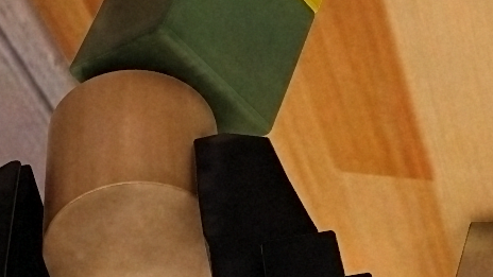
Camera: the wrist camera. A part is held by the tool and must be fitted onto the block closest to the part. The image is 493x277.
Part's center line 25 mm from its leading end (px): [136, 239]
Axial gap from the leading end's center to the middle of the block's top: 8 mm
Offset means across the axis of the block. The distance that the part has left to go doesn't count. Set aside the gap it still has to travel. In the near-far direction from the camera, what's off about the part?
It's too far from the camera.
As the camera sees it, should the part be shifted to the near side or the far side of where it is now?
the near side
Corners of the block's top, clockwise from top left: [61, 72], [159, 30], [273, 138], [170, 167]
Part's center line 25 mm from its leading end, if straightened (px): [74, 260]
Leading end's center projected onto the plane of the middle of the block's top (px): [149, 101]
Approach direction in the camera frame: [0.34, -0.80, 0.49]
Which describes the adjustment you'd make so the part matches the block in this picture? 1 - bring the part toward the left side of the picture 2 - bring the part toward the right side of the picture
2
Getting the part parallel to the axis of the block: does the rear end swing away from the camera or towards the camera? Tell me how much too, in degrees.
Away, 23.5°
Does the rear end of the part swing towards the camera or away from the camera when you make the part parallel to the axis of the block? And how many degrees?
Away, 23.5°
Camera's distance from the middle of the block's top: 20.7 cm
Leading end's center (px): [132, 137]
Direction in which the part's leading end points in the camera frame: [-0.06, -0.66, 0.75]
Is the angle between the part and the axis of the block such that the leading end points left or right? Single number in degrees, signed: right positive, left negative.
-16.7
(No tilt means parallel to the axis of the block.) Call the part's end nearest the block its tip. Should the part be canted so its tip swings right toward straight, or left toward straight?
Right
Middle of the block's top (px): [165, 104]
